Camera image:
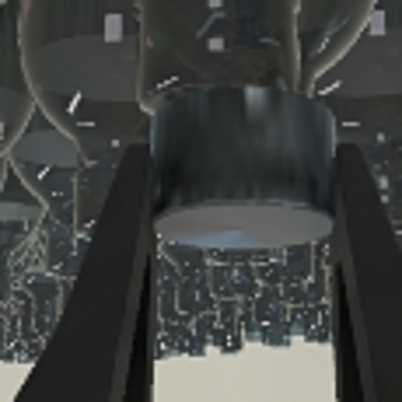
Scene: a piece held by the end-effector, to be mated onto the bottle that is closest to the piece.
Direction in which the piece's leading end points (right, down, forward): [0.00, -0.94, 0.33]
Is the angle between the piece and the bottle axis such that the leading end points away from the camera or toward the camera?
Away
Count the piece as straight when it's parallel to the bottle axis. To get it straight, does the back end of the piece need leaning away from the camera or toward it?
Away from the camera
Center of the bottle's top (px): (218, 105)
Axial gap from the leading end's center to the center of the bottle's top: 2.4 mm
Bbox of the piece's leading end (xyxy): [153, 86, 332, 151]
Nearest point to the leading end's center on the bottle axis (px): (218, 119)
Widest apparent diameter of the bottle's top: 160 px
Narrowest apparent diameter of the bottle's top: 48 px
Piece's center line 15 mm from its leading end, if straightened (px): (245, 217)
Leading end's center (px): (243, 122)
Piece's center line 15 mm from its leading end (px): (243, 216)
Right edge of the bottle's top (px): (298, 103)
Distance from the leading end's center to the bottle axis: 4.0 mm
